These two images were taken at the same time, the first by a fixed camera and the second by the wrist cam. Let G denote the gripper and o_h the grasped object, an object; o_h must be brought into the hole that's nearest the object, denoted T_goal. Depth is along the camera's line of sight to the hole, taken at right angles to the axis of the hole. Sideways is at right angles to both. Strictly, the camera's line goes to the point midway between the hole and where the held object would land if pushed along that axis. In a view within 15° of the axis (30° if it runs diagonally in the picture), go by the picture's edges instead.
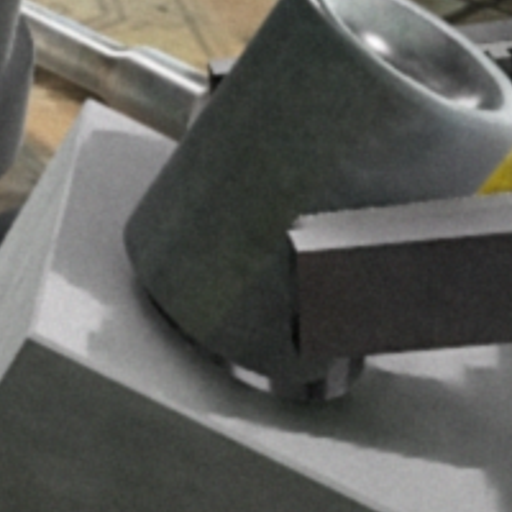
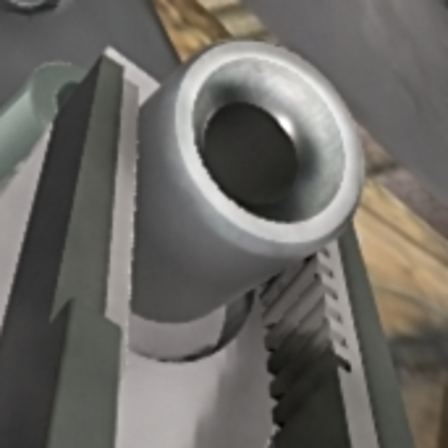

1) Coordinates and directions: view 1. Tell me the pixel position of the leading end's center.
(230, 287)

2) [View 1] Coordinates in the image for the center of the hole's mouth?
(248, 295)

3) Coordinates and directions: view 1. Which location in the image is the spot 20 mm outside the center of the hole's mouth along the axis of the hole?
(342, 165)

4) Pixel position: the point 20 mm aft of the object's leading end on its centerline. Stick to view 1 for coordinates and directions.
(332, 152)

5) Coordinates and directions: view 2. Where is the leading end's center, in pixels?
(160, 222)

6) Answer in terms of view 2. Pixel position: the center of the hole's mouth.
(160, 252)

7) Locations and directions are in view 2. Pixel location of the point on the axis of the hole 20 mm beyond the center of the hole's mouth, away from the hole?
(214, 196)

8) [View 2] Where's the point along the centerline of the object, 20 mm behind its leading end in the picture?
(218, 176)

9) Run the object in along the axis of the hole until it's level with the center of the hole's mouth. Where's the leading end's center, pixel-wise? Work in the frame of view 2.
(156, 226)

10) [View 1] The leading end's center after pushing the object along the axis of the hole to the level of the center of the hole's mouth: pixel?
(224, 296)

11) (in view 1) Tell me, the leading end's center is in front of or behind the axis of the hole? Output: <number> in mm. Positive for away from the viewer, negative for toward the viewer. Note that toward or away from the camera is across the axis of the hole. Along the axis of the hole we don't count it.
-3.2

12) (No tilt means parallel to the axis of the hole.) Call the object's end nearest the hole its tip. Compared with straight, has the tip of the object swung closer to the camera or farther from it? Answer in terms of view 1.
closer

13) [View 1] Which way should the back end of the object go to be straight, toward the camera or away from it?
Toward the camera, by 5°.

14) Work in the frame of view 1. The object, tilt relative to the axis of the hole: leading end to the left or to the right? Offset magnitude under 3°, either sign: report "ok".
ok

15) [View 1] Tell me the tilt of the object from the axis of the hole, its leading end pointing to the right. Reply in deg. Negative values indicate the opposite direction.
-1

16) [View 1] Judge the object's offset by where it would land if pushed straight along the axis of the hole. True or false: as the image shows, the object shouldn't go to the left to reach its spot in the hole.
True

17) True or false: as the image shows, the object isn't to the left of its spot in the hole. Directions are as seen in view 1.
False

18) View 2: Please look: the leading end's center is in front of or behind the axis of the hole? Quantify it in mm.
2.5 mm behind
